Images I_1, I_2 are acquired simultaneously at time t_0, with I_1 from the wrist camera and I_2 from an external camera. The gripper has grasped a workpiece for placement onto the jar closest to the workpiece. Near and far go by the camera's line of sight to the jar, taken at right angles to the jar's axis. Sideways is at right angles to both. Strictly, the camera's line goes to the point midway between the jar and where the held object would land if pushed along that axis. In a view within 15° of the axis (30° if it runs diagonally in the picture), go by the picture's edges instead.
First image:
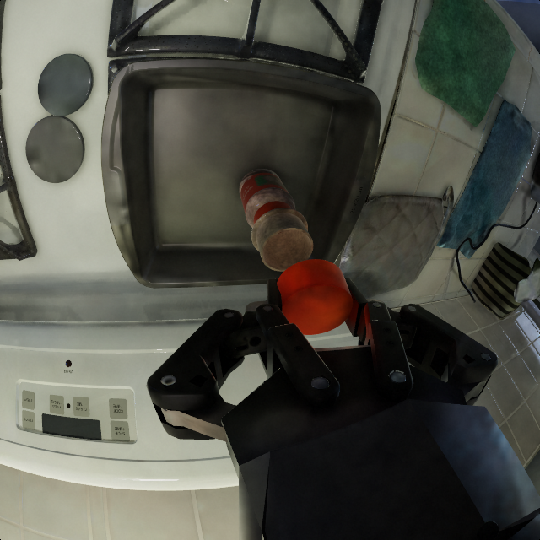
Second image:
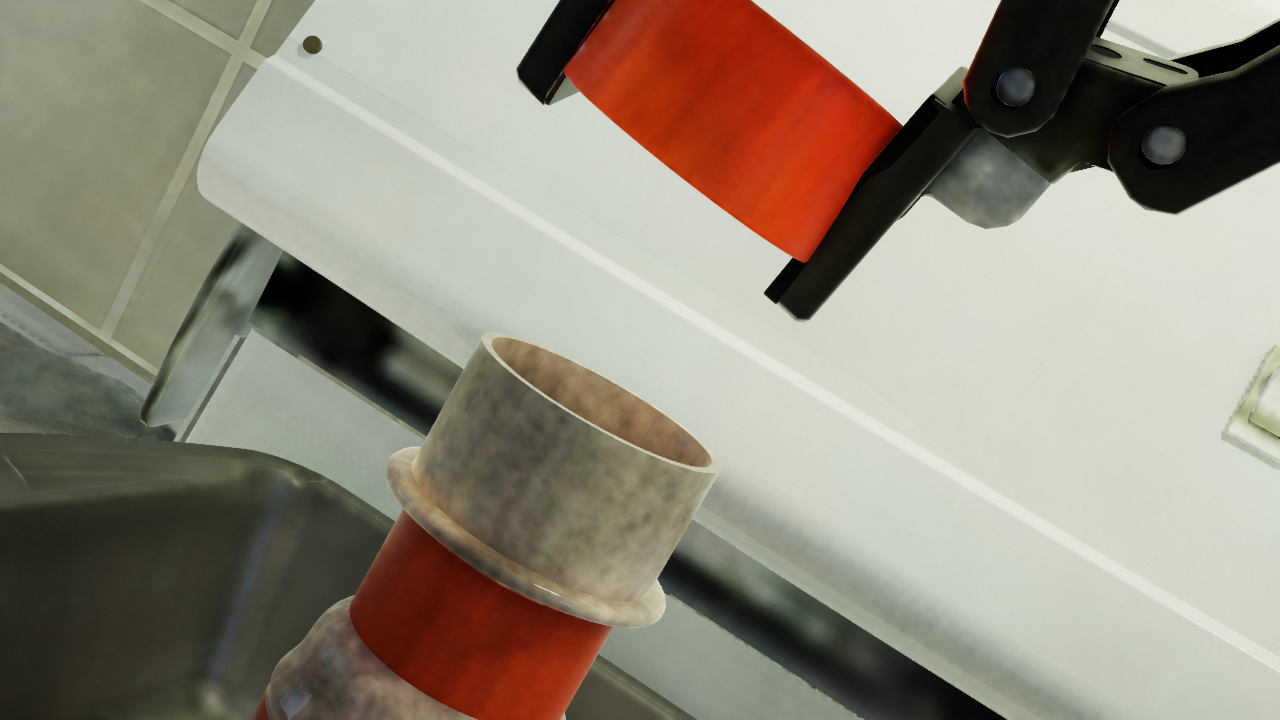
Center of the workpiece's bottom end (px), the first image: [310, 286]
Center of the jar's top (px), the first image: [287, 251]
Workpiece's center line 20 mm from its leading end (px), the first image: [316, 310]
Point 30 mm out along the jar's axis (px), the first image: [300, 279]
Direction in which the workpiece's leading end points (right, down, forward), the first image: [-0.05, -0.65, 0.76]
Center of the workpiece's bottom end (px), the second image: [687, 167]
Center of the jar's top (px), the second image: [603, 399]
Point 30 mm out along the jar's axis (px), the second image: [706, 212]
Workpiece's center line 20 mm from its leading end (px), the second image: [776, 52]
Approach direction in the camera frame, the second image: [-0.48, 0.86, 0.16]
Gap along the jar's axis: 33.9 mm
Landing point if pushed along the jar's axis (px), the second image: [572, 377]
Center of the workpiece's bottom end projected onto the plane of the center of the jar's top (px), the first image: [295, 253]
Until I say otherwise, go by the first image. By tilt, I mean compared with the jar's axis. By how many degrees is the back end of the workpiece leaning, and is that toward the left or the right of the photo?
8°, toward the left.
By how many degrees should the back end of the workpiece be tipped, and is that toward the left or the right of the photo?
8°, toward the right.
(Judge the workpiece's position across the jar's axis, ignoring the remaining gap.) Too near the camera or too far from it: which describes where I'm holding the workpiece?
Too far from it.
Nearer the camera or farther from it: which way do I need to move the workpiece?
Nearer the camera.
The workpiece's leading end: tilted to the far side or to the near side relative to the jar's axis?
Far side
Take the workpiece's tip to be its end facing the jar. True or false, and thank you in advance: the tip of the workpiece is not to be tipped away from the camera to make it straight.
True
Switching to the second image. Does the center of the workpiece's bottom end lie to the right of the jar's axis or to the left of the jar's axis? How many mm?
Left, 5.3 mm
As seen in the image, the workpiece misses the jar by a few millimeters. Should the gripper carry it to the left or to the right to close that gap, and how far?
To the right, 5.3 mm
